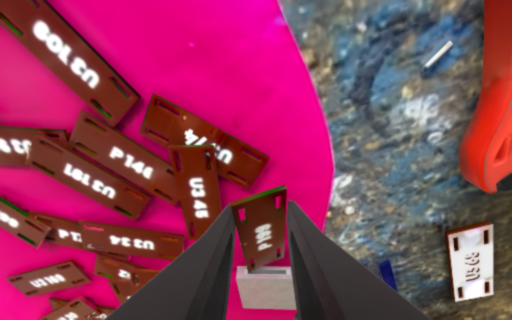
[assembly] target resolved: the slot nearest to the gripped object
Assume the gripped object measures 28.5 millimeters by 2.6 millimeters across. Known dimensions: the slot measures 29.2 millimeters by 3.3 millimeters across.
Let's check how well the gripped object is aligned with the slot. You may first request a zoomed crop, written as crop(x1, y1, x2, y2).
crop(190, 140, 370, 320)
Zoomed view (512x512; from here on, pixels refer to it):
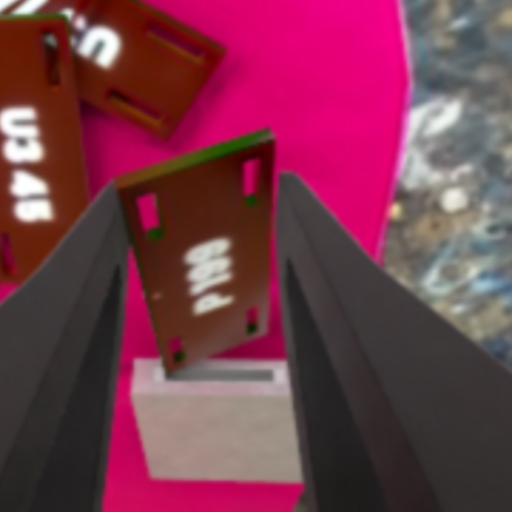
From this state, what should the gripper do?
Swing the gripped object's back end 7° to the far side, pivoting on its leading end. Twist it 21° clockwise, as seen from its back end. Shift the gripped object 2.1 mm to the near side. Then slide it straight in.
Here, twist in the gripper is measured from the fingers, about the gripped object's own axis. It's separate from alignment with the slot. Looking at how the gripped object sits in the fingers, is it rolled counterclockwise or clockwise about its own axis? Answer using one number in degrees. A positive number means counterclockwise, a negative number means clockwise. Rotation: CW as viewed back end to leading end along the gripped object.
20
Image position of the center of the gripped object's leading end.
(215, 348)
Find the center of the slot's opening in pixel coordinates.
(218, 375)
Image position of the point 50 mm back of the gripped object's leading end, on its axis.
(205, 248)
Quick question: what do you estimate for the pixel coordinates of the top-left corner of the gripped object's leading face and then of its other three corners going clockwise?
(161, 364), (263, 324), (268, 333), (164, 374)
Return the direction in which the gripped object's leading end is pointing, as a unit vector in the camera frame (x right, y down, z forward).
[0.07, 0.73, 0.68]
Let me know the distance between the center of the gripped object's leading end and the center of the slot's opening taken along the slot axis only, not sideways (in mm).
9.4 mm
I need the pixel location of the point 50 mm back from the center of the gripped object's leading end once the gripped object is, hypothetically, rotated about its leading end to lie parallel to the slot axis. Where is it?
(207, 223)
